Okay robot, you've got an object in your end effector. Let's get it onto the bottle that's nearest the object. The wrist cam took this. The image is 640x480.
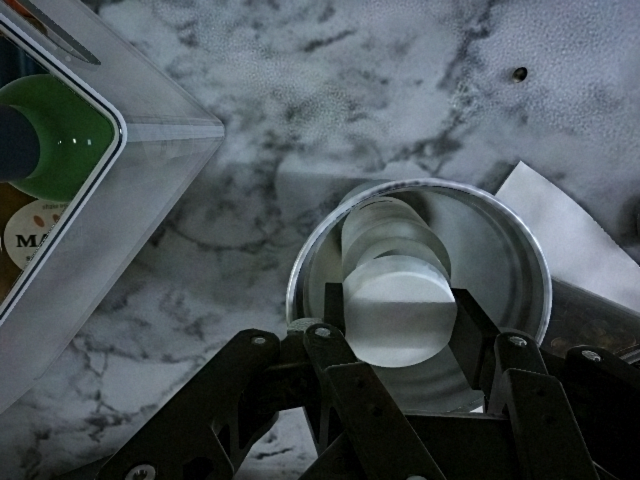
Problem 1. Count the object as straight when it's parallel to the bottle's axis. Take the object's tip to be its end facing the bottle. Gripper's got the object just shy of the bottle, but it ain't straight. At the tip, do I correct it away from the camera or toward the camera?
Away
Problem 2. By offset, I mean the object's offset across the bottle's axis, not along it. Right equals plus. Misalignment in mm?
-5.4 mm
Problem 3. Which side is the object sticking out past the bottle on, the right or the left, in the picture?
left
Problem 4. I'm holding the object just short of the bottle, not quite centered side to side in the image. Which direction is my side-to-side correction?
Rightward.
